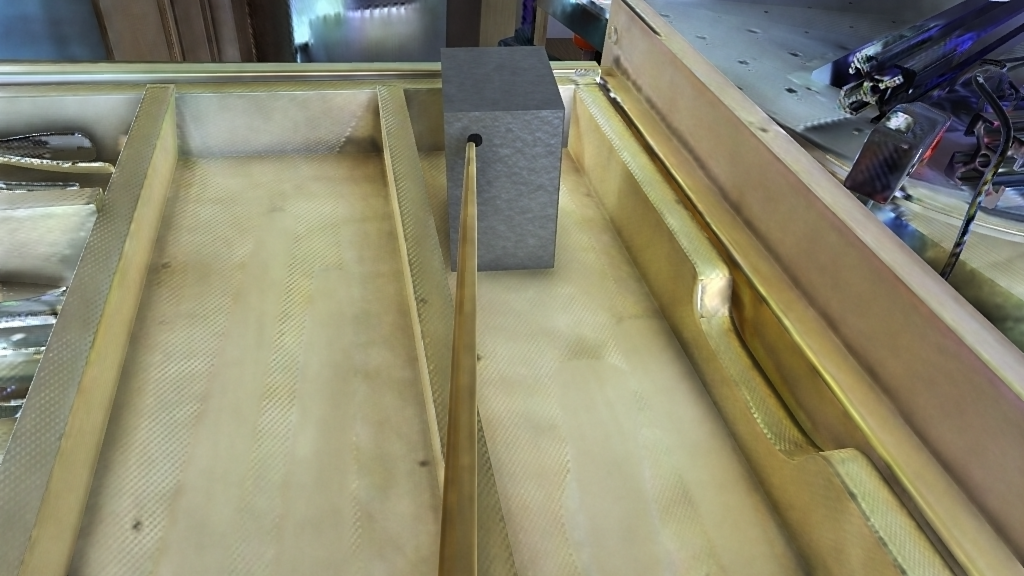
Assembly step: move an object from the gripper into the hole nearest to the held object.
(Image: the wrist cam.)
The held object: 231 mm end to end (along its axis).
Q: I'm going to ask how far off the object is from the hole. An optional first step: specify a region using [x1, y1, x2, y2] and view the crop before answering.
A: [440, 100, 540, 200]
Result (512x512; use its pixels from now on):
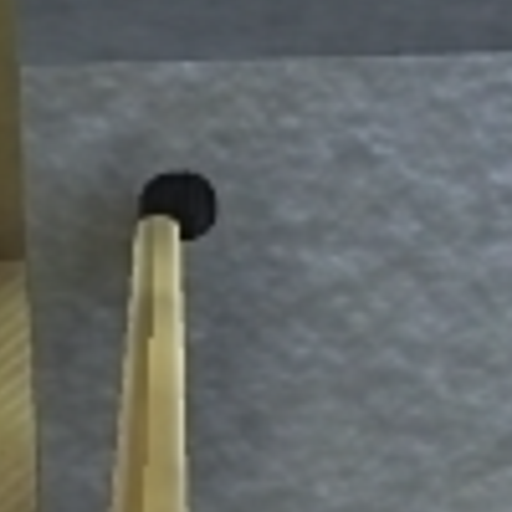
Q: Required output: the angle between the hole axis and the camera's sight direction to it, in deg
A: 28°
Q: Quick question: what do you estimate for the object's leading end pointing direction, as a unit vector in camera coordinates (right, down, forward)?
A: [-0.03, -0.65, 0.76]
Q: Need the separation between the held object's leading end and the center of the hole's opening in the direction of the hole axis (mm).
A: 4.3 mm
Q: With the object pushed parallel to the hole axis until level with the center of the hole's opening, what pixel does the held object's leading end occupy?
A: x=155, y=202
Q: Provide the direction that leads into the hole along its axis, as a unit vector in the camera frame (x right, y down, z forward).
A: [-0.09, -0.64, 0.76]
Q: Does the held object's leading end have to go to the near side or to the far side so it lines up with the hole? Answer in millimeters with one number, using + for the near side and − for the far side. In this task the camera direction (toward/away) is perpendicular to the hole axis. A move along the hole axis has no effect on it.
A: -0.5
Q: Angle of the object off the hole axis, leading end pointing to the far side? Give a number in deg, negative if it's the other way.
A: 0
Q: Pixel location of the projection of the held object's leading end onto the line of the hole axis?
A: x=181, y=238
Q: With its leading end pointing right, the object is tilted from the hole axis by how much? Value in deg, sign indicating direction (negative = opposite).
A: 4
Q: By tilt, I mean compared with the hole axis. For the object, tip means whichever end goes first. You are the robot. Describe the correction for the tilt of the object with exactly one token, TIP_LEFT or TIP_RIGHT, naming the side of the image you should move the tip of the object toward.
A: TIP_LEFT
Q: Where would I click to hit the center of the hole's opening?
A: x=178, y=207
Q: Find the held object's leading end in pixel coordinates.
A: x=158, y=234
